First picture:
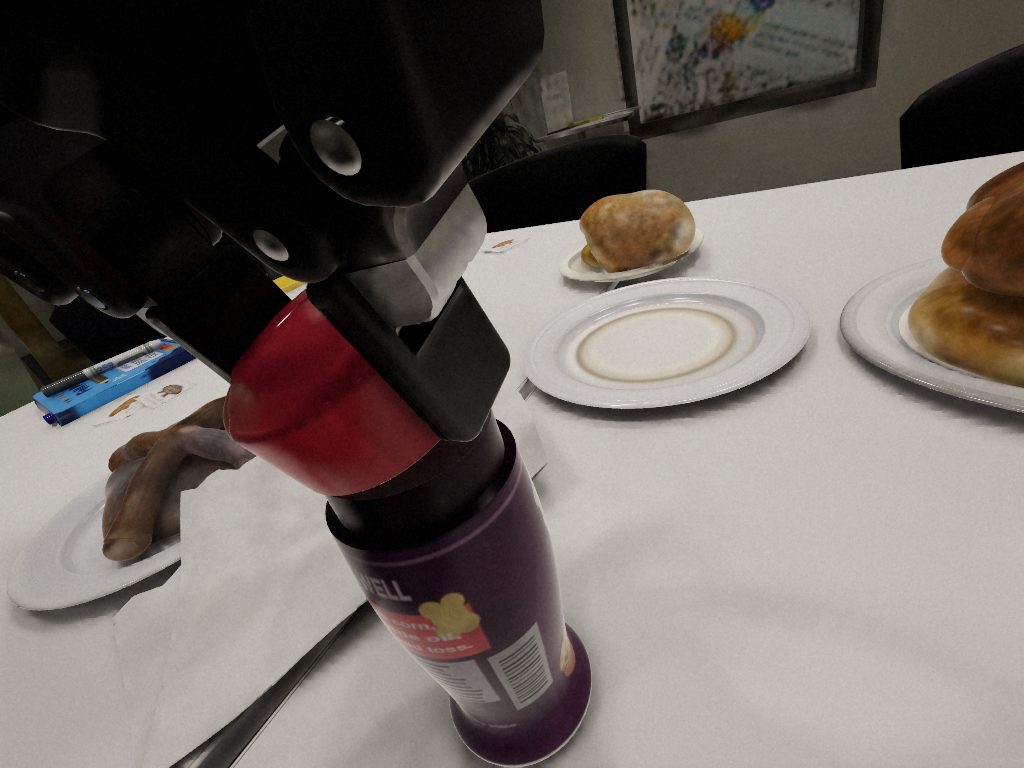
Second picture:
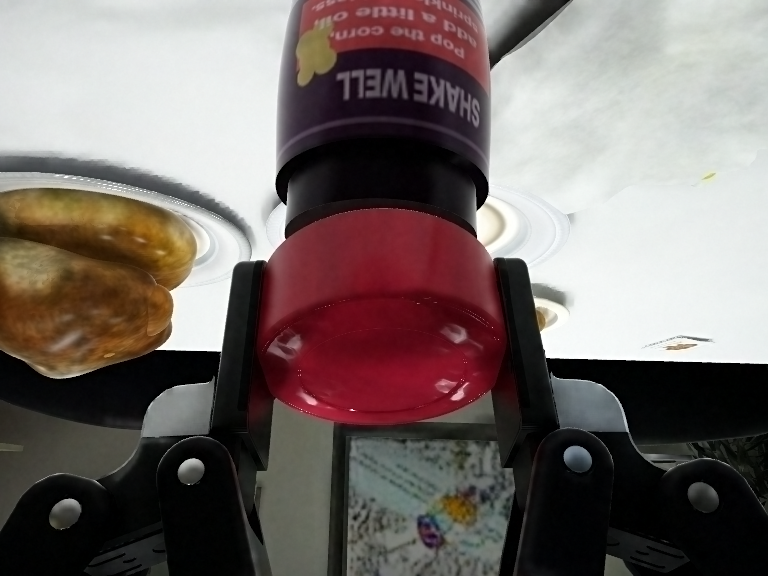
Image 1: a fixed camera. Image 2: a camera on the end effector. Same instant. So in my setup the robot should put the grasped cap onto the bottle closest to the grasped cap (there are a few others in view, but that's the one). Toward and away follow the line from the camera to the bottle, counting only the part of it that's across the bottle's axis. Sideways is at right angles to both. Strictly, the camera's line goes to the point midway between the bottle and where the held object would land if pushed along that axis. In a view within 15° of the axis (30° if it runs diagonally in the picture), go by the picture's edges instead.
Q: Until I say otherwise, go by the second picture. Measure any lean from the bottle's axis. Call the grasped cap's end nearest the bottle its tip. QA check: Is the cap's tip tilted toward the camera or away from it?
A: The tip is tilted 19.7° away from the camera.
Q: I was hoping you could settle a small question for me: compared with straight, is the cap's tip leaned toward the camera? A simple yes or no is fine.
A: No
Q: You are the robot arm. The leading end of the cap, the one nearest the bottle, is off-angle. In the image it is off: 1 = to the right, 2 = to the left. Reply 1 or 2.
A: 2
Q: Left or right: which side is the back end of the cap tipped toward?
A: Right
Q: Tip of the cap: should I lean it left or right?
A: Right.
